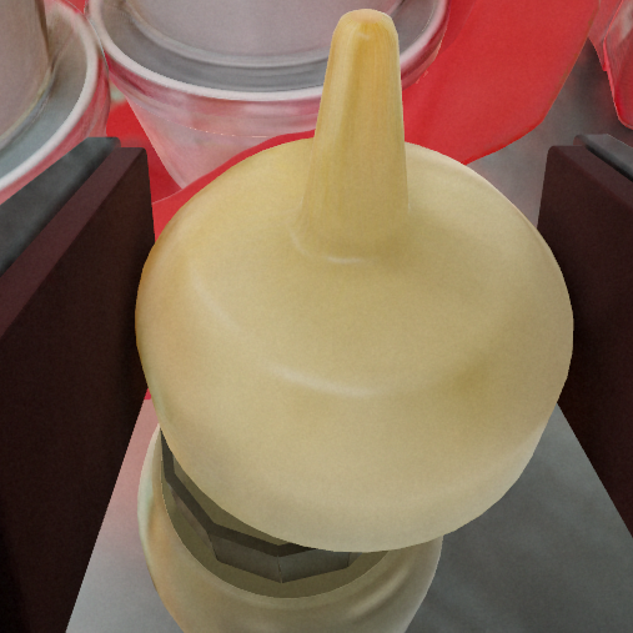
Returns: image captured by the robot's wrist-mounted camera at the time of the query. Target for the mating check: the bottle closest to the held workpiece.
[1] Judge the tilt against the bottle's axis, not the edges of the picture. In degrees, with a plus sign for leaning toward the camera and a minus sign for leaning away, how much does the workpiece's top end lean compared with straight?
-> -5°

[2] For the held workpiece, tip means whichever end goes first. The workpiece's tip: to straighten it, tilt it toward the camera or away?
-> Away, by 5°.

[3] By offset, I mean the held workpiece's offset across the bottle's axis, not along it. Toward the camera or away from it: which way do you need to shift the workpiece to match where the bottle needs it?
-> Away

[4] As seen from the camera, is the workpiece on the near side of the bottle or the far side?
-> near

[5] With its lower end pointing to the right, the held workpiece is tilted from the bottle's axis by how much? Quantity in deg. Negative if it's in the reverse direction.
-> 0
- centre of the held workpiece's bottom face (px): [345, 359]
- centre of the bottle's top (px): [286, 418]
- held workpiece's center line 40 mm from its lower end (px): [365, 31]
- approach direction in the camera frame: [0.03, 0.64, 0.77]
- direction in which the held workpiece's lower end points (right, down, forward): [0.02, 0.70, 0.71]
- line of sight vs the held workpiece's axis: 34°
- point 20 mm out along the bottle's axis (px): [281, 346]
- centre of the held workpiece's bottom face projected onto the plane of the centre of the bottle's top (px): [339, 446]
